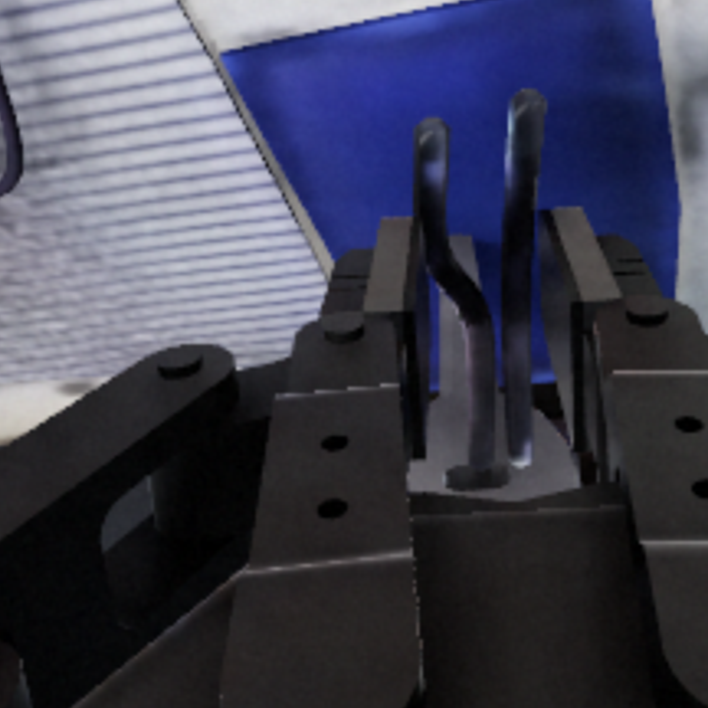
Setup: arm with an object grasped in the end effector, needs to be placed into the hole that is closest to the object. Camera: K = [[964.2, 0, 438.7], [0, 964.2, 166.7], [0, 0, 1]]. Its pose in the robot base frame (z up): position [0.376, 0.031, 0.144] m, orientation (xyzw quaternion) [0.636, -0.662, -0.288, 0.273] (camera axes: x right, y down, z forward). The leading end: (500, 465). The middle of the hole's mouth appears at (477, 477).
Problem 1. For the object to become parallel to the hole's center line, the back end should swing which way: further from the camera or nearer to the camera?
Nearer

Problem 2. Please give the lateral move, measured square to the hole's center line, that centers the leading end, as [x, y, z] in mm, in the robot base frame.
[0.0, 4.3, -0.1]

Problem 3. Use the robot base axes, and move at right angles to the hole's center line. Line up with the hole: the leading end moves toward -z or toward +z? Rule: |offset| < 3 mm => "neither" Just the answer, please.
neither

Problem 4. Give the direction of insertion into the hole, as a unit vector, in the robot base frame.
[-1.00, 0.00, 0.00]

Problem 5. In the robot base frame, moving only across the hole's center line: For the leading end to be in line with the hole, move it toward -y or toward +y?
+y

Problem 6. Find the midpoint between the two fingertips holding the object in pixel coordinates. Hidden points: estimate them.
(485, 285)

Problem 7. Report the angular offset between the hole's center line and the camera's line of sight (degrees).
25.4

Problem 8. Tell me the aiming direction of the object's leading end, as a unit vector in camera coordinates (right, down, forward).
[0.03, 0.90, 0.45]

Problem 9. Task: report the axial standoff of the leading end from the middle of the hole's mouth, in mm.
5

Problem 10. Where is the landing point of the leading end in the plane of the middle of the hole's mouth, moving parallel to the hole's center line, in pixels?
(500, 477)
